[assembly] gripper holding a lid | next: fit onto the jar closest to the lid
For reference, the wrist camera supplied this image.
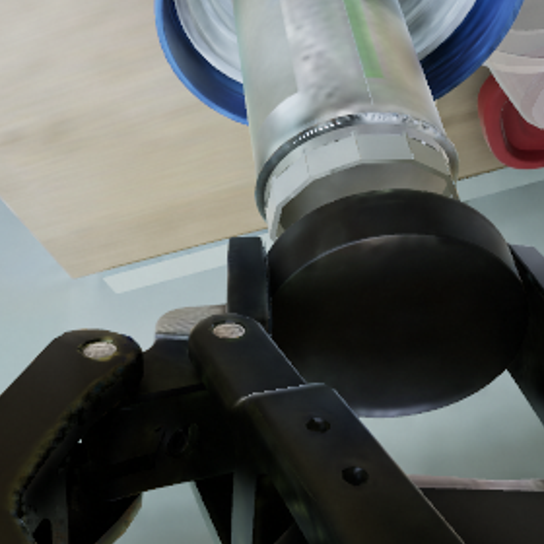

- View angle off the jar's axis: 54.9 deg
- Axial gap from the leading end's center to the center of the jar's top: 25.4 mm
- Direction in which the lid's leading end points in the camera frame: [0.01, -0.58, 0.82]
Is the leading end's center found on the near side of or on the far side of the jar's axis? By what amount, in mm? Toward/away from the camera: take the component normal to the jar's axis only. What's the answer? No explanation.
Near side, 12.3 mm
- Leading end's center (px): x=382, y=288
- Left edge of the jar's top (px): x=271, y=242
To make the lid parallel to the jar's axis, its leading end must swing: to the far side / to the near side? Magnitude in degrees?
Near side, 13.6 deg
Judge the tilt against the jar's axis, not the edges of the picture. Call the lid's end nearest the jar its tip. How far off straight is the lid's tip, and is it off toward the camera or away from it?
13.6°, away from the camera
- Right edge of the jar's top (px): x=460, y=198
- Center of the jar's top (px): x=364, y=221
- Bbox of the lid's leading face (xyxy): [255, 188, 512, 372]
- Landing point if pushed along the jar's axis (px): x=357, y=188
